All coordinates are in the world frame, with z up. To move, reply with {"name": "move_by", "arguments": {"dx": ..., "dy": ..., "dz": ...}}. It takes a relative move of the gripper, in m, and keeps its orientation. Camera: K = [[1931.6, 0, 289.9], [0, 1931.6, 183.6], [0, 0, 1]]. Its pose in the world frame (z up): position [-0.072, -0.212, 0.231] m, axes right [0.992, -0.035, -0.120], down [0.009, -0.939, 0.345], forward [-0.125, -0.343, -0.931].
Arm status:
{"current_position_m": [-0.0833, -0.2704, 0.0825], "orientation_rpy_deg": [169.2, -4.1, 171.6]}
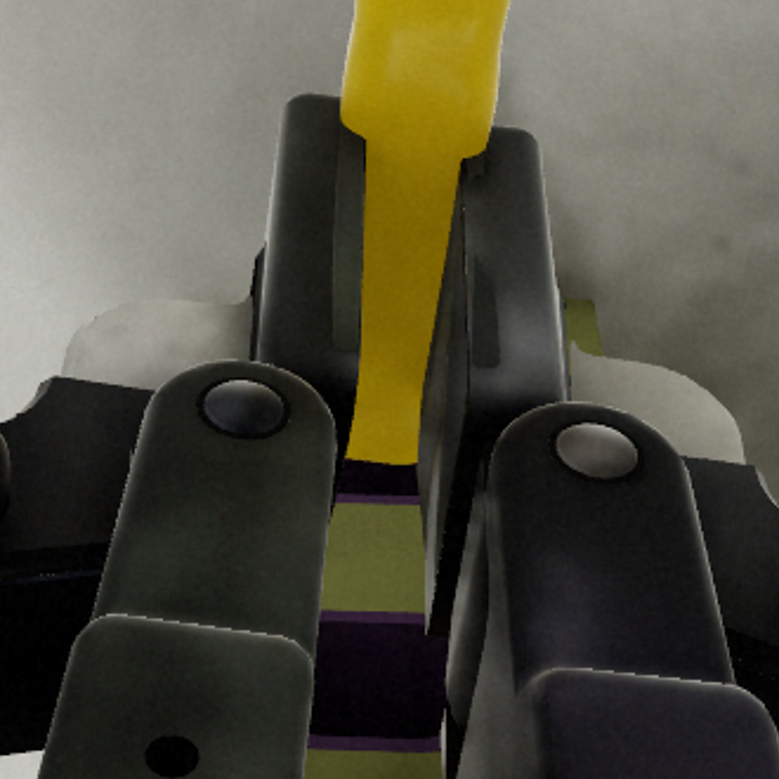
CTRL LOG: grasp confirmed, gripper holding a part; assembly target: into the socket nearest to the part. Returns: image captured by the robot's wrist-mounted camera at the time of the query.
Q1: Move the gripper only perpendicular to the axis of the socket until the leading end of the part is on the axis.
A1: {"name": "move_by", "arguments": {"dx": 0.0001, "dy": 0.0000, "dz": 0.0034}}
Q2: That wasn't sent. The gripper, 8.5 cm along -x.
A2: {"name": "move_by", "arguments": {"dx": -0.0850, "dy": 0.0000, "dz": 0.0000}}
